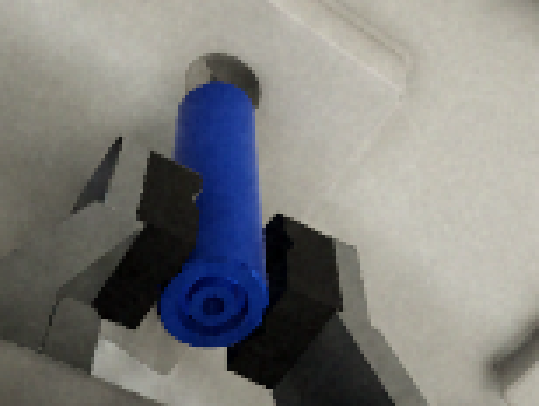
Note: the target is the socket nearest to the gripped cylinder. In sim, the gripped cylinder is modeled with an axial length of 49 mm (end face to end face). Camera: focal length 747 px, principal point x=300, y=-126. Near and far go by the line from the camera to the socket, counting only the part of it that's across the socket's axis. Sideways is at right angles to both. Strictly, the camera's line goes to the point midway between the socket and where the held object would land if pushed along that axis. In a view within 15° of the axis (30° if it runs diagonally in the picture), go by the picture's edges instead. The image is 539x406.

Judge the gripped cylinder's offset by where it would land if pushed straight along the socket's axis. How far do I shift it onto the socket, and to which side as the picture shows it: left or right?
1.5 mm to the left

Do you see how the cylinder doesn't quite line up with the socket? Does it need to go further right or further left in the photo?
It needs to go further left.

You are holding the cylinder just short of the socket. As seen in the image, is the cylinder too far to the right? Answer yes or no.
Yes

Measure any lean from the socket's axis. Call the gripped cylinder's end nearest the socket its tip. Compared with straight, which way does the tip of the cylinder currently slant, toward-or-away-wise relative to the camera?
Away from the camera

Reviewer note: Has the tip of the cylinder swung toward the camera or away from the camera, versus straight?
The tip has swung 9° away from the camera.

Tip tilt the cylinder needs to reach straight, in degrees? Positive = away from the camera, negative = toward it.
-9°

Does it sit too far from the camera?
Yes.

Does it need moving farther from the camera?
No.

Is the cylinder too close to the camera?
No.

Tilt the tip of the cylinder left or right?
Right

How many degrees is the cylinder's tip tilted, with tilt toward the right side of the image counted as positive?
-14°

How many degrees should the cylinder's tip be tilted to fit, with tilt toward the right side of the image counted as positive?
14°
